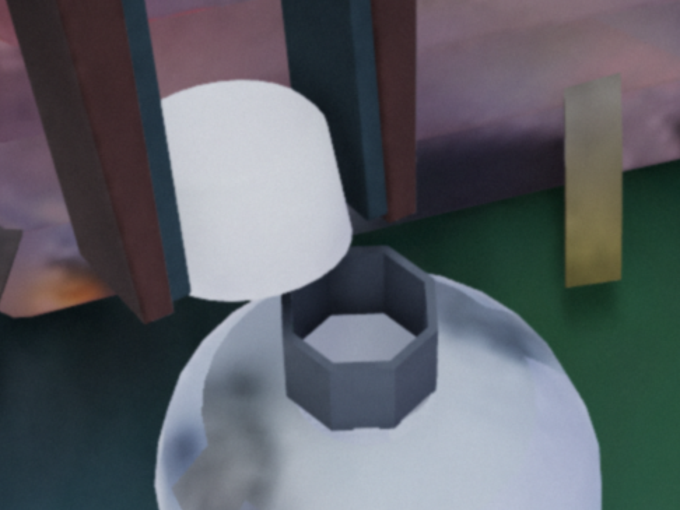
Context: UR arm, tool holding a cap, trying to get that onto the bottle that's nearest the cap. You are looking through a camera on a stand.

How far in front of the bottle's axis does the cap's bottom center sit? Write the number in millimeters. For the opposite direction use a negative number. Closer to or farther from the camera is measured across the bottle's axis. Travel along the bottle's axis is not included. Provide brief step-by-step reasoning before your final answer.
Bottom at [251, 243], bottle at [359, 306]
Gap along the axis ≈ 8.3 mm
Pushed straight on, it lands at [255, 280]
Its miss has a component of 31.2 px away from the viewer
Scale that way ≈ 5.59 px/mm
Offset = 31.2 / 5.59 = 5.6 mm
Final answer: -5.6

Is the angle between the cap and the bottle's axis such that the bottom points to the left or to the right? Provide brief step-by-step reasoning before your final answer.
Bottom at [251, 243]
10 mm back along its center line: [241, 182]
If it were straight, that would be at [247, 197]
The difference has a component of 6.6 px to the left
At about 7.39 px/mm, that's 6.6 / 7.39 = 0.9 mm
Its top leans asin(0.9 / 10) = 5° that way, so its bottom points to the right
Final answer: right

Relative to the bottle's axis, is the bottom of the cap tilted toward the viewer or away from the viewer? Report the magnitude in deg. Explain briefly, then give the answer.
If it were straight, the cap would be seen about 39° from end-on
It's seen about 58° from end-on
Its top leans 58 - 39 = 19° away from the viewer, so its bottom points toward the viewer
Final answer: 19 deg toward
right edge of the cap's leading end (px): [352, 231]
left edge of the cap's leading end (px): [151, 255]
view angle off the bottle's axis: 37 deg
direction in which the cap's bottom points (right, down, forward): [0.09, 0.80, 0.60]
